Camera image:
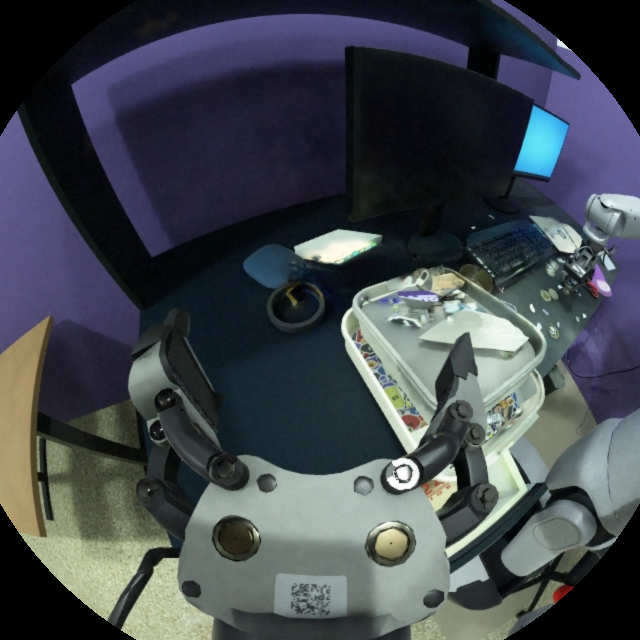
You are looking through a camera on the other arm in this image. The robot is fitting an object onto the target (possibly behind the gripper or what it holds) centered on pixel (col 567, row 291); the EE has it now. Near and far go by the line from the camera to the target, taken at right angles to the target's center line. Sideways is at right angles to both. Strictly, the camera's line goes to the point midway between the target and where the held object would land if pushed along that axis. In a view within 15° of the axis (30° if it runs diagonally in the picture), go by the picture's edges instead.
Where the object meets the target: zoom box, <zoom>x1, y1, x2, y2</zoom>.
<zoom>530, 250, 630, 350</zoom>
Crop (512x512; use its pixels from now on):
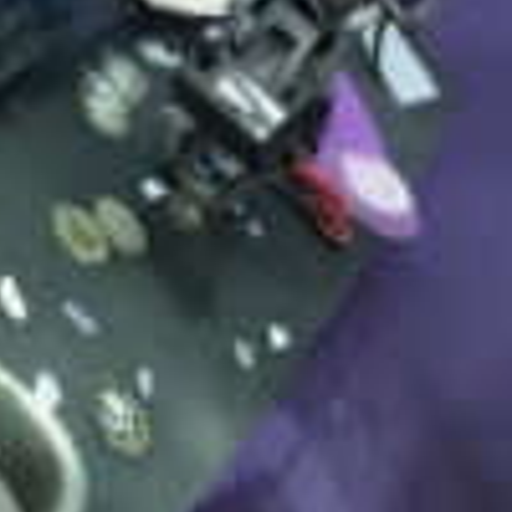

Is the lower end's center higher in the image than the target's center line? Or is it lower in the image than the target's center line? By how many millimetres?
Can't tell exactly from this view: somewhere between 11.0 mm higher and 2.0 mm lower. A closer look or another angle would help.

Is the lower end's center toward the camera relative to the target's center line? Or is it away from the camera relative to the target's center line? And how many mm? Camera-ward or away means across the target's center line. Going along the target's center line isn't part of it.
Unclear from this view: somewhere between 9.0 mm away and 39.0 mm away. A closer look or another angle would help.

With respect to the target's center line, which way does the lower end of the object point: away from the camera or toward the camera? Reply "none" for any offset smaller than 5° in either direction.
none

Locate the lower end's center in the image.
[204, 190]

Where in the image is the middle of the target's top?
[192, 212]

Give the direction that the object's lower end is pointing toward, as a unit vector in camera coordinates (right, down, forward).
[0.13, 0.65, 0.75]

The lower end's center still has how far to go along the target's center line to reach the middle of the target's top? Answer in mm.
Unclear from this far: probably 0 to 88 mm. A closer look would help.

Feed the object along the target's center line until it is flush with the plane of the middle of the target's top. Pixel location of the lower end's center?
[197, 199]
